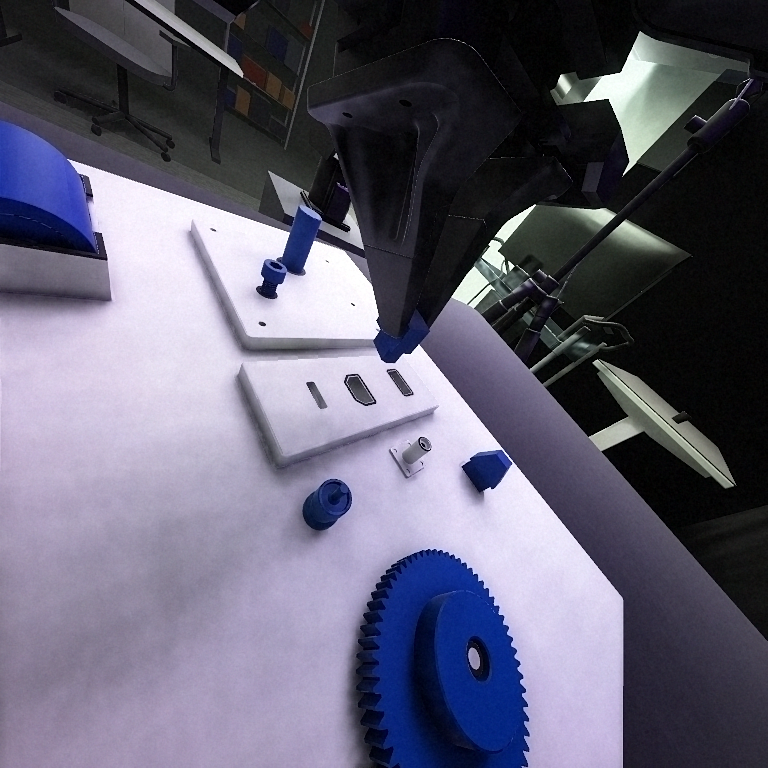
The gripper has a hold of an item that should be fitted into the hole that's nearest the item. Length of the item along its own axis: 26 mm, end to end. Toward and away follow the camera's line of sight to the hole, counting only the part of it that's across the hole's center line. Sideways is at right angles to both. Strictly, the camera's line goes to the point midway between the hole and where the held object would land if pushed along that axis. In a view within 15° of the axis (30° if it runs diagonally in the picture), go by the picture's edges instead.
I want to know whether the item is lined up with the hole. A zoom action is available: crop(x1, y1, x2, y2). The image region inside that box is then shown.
crop(330, 320, 430, 420)
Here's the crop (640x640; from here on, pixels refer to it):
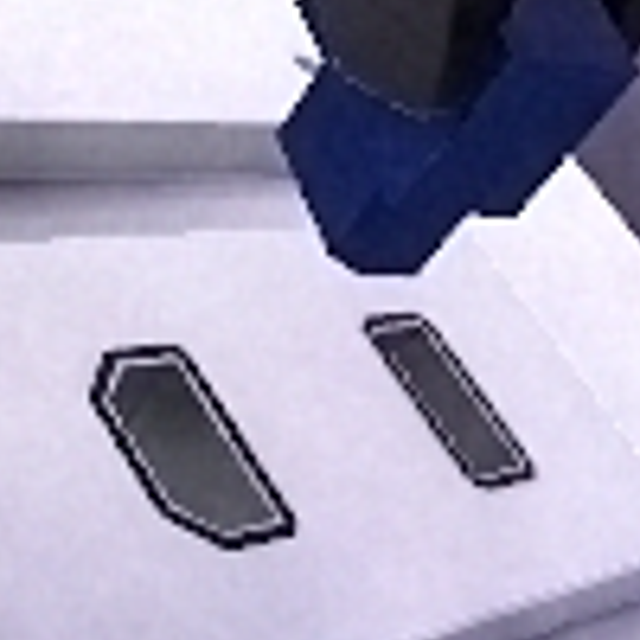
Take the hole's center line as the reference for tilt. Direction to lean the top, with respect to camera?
Away from the camera.
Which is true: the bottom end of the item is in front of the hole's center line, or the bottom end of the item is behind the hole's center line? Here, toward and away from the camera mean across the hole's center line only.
behind
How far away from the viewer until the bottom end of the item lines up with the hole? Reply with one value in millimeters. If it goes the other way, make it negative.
-4.7
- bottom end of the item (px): [341, 195]
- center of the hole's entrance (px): [184, 444]
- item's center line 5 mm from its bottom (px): [371, 154]
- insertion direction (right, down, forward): [-0.52, 0.63, 0.58]
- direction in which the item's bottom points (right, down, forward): [-0.48, 0.56, 0.68]
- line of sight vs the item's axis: 53.1°
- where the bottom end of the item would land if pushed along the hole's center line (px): [186, 405]
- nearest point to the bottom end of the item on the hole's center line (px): [343, 234]
